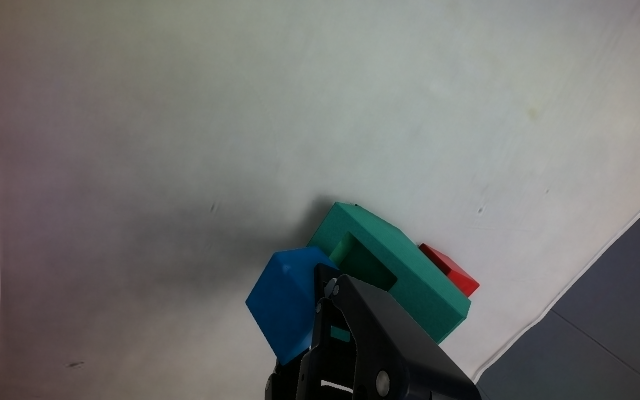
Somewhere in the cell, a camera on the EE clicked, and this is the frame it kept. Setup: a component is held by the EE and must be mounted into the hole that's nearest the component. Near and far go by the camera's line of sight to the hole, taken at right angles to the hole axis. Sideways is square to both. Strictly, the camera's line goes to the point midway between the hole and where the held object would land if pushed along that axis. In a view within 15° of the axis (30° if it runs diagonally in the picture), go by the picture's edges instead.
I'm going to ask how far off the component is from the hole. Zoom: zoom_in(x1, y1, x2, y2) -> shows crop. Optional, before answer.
zoom_in(220, 200, 420, 400)
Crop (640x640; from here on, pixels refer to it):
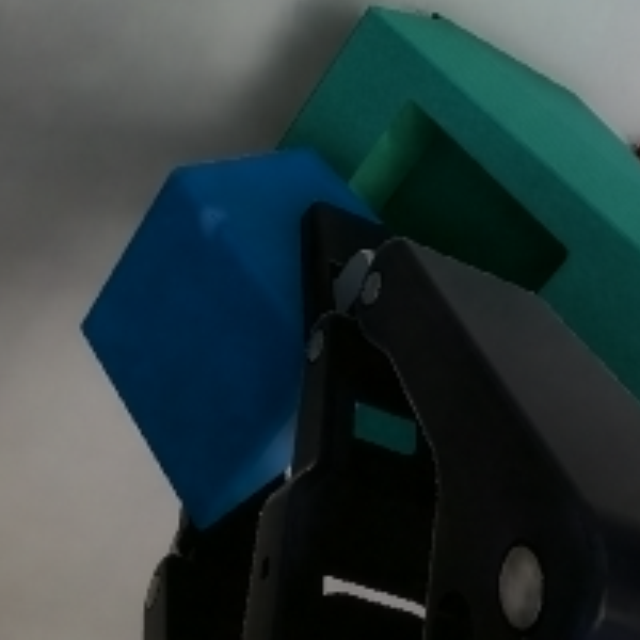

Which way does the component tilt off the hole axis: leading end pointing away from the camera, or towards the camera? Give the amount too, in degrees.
1 degree away

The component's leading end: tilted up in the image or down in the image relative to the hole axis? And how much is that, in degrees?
3 degrees up

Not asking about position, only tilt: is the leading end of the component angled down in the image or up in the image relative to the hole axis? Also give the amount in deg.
3 degrees up

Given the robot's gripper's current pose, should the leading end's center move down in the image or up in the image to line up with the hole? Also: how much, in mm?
1.4 mm up

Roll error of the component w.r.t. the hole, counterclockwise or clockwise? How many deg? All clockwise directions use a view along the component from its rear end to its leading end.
1 degree counterclockwise

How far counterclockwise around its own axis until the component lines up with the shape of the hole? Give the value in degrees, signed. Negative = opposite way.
-1

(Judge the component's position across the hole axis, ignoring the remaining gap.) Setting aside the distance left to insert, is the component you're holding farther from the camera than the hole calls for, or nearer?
Farther

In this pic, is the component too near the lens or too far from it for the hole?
Too far

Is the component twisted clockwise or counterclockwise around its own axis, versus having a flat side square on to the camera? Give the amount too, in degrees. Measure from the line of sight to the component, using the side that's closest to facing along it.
25 degrees counterclockwise
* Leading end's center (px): (324, 282)
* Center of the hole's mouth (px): (422, 246)
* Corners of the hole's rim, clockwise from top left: (409, 96), (571, 253), (437, 410), (306, 241)
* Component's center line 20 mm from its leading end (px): (275, 303)
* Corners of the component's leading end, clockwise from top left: (310, 143), (449, 290), (339, 431), (224, 276)
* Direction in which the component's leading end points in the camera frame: [0.58, 0.08, 0.81]
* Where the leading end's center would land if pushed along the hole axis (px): (334, 279)
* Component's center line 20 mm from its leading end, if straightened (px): (273, 298)
